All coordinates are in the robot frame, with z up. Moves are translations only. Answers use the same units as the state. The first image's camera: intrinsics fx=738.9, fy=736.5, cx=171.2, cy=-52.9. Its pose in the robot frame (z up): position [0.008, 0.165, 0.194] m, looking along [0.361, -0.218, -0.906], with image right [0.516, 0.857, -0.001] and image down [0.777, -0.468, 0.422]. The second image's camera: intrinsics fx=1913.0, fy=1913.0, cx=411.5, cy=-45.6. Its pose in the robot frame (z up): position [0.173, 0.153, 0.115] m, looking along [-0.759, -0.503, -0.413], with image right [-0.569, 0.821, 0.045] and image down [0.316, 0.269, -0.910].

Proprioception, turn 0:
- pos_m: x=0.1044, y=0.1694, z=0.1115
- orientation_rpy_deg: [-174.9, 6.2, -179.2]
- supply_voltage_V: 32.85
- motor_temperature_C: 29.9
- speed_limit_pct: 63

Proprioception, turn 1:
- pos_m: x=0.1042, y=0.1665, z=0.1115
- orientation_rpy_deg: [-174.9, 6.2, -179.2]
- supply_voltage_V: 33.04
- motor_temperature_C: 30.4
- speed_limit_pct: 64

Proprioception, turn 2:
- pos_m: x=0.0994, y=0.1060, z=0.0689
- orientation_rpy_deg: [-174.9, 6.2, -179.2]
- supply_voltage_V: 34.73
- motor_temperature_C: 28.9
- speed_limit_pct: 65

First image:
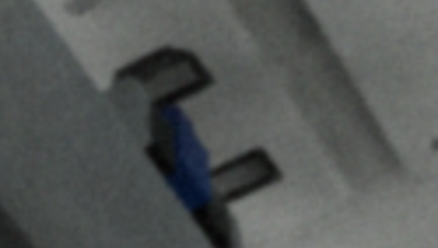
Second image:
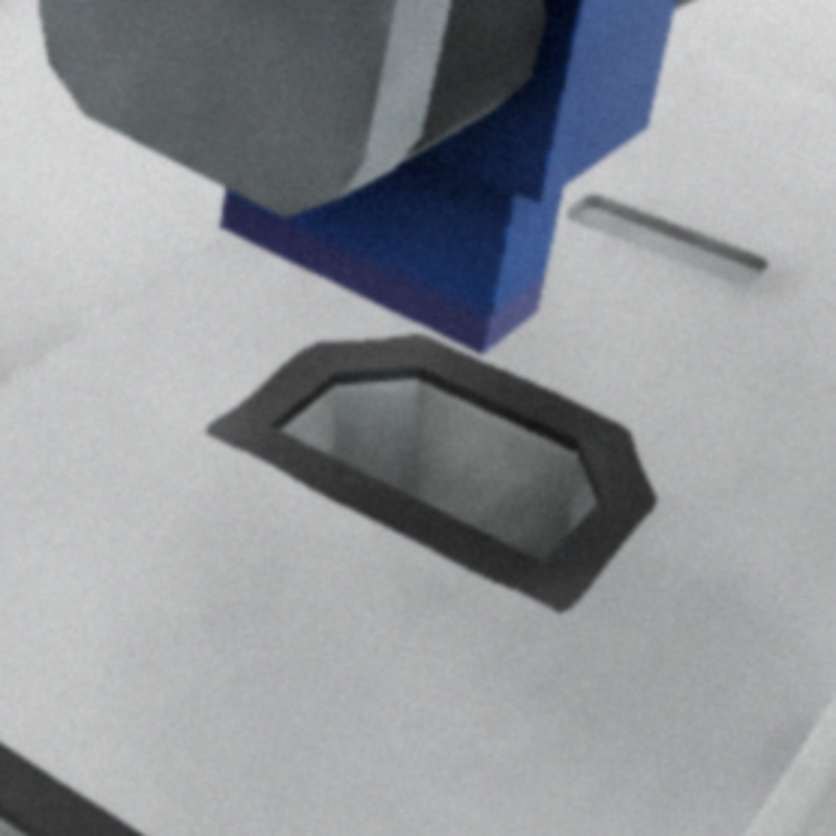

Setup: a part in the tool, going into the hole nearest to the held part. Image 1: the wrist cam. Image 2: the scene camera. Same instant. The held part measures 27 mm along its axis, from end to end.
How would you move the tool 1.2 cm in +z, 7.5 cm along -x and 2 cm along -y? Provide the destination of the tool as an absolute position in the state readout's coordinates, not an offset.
x=0.0244, y=0.0860, z=0.0809
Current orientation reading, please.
[-174.9, 6.2, -179.2]
